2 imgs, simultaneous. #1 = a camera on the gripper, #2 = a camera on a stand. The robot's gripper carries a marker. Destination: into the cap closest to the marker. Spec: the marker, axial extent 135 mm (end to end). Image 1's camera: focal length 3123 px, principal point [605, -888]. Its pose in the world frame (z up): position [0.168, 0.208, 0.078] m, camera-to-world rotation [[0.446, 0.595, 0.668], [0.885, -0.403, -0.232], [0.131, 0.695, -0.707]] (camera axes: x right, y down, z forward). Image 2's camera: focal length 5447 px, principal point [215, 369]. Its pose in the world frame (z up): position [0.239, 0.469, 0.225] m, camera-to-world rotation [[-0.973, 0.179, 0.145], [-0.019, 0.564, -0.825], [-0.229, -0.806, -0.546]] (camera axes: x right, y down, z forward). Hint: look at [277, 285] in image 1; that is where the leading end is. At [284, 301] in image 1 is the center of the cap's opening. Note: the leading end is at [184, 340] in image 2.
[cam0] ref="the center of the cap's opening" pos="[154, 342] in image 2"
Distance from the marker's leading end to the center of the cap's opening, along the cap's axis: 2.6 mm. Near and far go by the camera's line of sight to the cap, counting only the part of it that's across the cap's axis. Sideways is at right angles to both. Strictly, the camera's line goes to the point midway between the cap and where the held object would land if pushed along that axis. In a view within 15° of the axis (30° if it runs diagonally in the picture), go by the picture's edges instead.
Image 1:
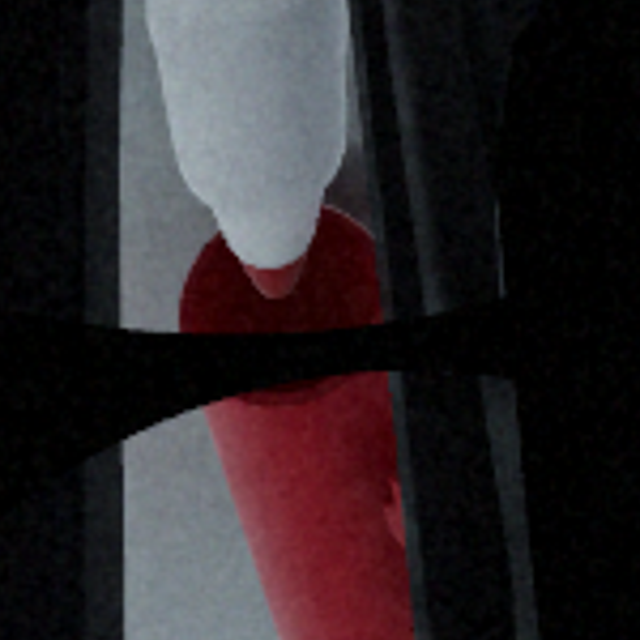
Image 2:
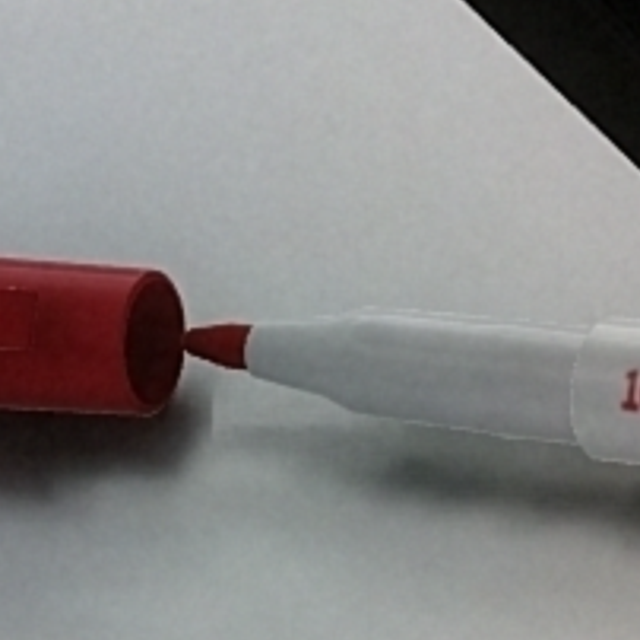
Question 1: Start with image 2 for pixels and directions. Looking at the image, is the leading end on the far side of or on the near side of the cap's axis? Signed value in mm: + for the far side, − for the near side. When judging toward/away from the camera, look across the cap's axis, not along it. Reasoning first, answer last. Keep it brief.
Image 2: leading end at [184, 340], cap at [154, 342]
Image 1: leading end at [277, 285], cap at [284, 301]
Let g be the gap along the axis, d the offset away from image 2's camera, and s the offset downward in image 2
s ≈ -0.3 mm
In image 2 it looks 2.2 mm out along the axis: 0.89 g + 0.46 d = 2.2
In image 1 it looks -0.1 mm across the axis (right is positive): -0.63 d + 0.78 s = -0.1
Solving: g = 2.6 mm, d = -0.2 mm
=> -0.2
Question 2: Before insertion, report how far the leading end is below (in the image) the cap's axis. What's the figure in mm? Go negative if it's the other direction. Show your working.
Leading end at [184, 340], cap at [154, 342]
Gap along the axis ≈ 2.6 mm
Pushed straight in, it lands at [152, 338]
Its miss has a component of 4.0 px toward the top of the picture
Scale that way ≈ 13.51 px/mm
Offset = 4.0 / 13.51 = 0.3 mm
=> -0.3
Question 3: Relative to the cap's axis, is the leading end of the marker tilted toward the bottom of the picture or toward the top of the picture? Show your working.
Leading end at [184, 340]
30 mm back along its center line: [539, 380]
If it were straight, that would be at [556, 364]
The difference has a component of 17.5 px toward the bottom of the picture
At about 14.06 px/mm, that's 17.5 / 14.06 = 1.2 mm
Its tail end leans asin(1.2 / 30) = 2° that way, so its leading end points toward the top of the picture
=> up
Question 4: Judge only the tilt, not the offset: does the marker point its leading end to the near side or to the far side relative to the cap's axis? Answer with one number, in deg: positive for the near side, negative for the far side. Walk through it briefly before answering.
If it were straight, the marker would be seen about 63° from end-on
It's seen about 58° from end-on
Its tail end leans 63 - 58 = 5° to the near side, so its leading end points to the far side
=> -5
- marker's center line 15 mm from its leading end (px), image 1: [261, 142]
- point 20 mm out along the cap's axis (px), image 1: [222, 108]
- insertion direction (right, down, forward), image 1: [0.07, 0.71, 0.70]
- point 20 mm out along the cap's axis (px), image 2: [397, 358]
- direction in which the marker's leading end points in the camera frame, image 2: [-0.85, -0.10, 0.52]
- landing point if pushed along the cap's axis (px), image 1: [284, 308]
